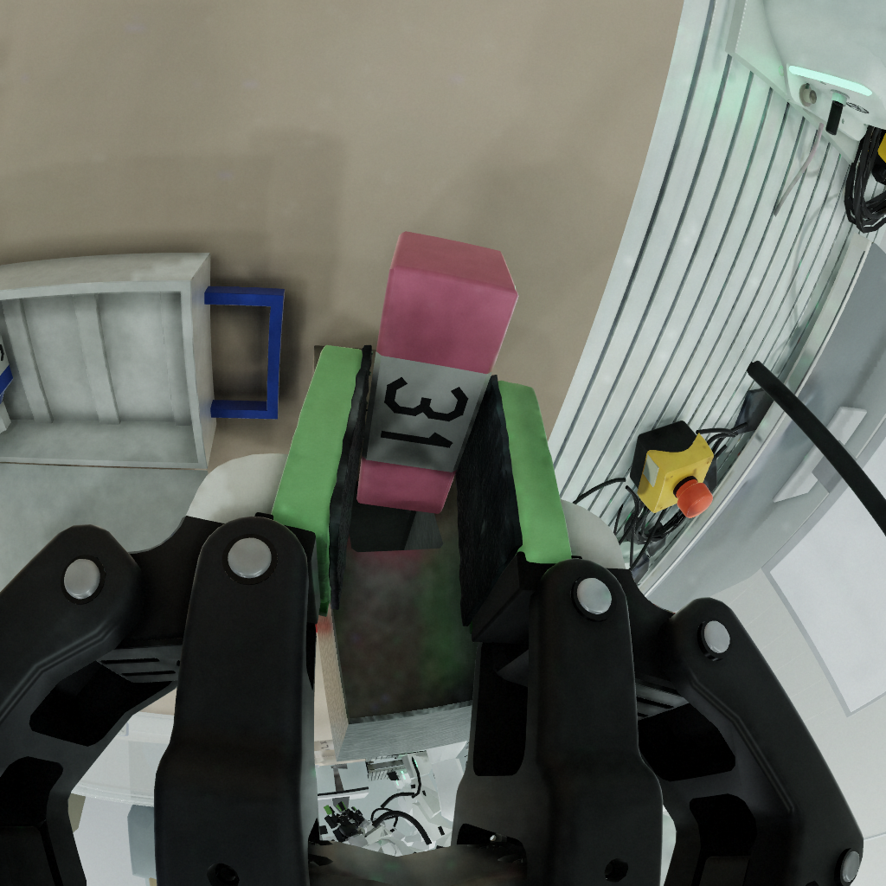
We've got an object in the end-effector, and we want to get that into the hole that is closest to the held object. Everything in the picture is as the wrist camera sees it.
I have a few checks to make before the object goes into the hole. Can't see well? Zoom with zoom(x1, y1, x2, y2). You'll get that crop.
zoom(160, 130, 670, 640)
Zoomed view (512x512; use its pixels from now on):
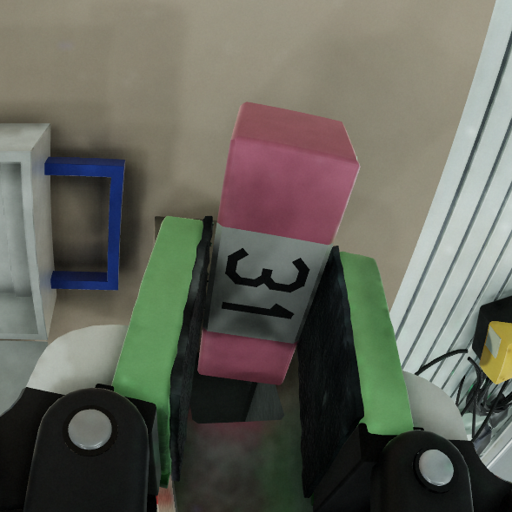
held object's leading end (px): (242, 350)
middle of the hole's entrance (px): (232, 385)
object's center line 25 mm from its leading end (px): (261, 266)
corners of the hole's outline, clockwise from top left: (183, 352), (265, 352), (285, 419), (192, 423)
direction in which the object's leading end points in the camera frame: [-0.22, 0.70, 0.68]
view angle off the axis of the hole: 41 degrees
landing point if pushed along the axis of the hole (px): (239, 358)
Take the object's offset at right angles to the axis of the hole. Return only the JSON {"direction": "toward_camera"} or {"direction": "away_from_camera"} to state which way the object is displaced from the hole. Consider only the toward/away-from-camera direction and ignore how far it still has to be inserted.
{"direction": "away_from_camera"}
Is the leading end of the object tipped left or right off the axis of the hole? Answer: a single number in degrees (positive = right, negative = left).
1
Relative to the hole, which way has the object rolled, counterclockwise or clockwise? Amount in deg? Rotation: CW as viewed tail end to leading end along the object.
13 degrees clockwise
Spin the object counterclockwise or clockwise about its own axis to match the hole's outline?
counterclockwise
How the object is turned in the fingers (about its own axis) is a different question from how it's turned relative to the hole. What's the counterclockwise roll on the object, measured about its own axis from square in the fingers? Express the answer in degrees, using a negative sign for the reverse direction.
0
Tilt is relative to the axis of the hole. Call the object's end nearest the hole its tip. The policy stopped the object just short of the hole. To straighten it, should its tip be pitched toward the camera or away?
Its tip should be pitched toward the camera.
